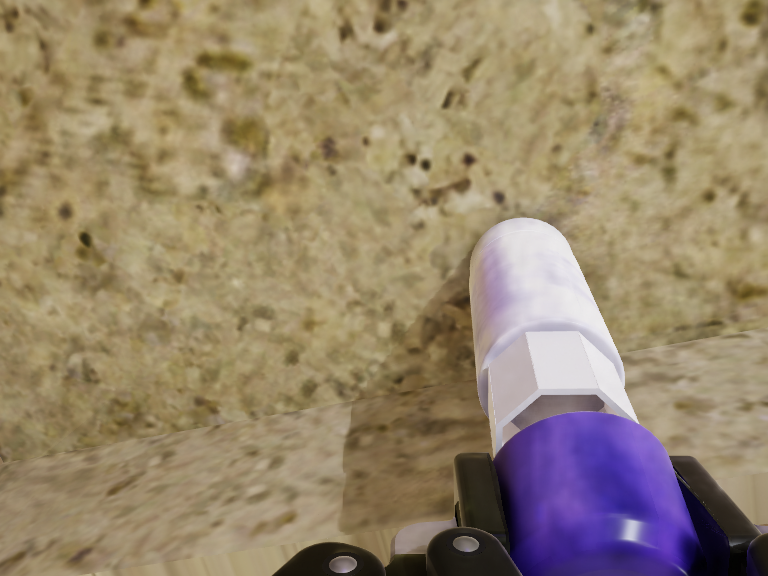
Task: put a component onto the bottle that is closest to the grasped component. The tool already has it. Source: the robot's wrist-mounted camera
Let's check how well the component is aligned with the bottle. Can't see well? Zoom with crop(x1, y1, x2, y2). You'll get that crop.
crop(390, 276, 690, 576)
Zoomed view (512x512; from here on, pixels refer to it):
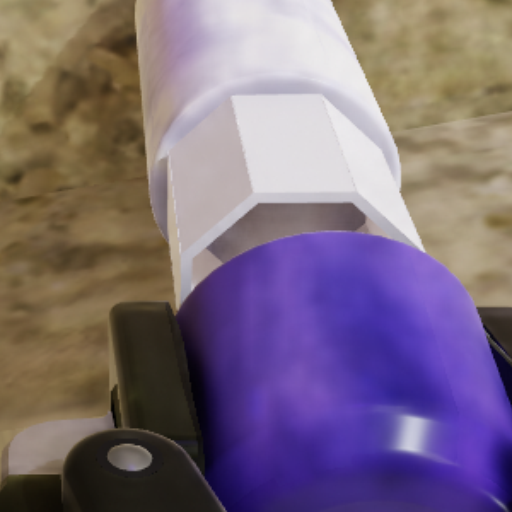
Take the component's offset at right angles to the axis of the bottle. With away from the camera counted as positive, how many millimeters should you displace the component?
-1.8 mm
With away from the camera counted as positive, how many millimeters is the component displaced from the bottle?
1.8 mm
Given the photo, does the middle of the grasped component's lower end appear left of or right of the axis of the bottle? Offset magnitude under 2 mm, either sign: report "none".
none
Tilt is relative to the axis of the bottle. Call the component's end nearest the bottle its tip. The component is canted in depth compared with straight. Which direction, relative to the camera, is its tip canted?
Toward the camera
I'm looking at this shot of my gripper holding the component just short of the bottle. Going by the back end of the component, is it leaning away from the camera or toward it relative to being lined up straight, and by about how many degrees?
Away from the camera, 10°
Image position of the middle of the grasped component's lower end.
(318, 341)
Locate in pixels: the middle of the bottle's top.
(302, 295)
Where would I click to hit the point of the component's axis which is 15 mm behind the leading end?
(342, 442)
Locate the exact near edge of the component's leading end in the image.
(288, 228)
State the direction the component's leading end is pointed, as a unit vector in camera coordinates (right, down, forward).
[0.03, -0.53, 0.85]
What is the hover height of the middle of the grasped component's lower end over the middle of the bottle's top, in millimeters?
7.1
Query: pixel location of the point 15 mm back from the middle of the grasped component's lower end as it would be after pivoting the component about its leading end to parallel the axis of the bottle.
(340, 423)
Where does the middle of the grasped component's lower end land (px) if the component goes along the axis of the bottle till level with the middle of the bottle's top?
(309, 307)
